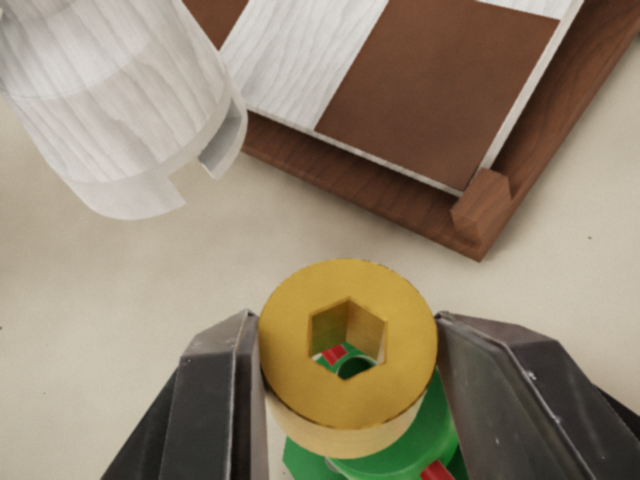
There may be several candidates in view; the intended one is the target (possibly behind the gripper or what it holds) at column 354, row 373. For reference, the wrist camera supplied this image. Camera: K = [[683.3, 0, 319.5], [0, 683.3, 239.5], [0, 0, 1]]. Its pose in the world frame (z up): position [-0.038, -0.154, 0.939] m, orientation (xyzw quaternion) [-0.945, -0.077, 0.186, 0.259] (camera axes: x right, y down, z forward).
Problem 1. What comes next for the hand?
Swing the held ring's top 18.3° left and 2.6° up in the image, pivoting on its leading end. Move the held ring 3 mm up in the image. Then push it straight on.

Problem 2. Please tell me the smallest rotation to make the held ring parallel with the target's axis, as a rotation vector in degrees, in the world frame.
[2, -18, 0]

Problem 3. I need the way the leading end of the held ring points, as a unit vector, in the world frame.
[-0.31, -0.04, -0.95]

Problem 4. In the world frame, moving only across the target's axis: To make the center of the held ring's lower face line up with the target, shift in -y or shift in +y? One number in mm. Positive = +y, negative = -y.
3

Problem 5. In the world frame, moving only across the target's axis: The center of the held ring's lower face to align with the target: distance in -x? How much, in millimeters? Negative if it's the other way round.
0

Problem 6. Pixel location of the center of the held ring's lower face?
[343, 377]

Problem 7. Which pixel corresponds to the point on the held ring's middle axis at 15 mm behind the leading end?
[346, 342]

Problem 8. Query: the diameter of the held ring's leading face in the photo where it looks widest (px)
160 px

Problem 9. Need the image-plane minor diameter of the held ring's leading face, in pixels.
153 px

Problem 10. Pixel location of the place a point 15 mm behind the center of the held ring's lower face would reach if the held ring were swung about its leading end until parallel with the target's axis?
[314, 340]

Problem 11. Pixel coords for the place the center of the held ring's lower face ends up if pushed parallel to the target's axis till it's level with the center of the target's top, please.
[352, 389]
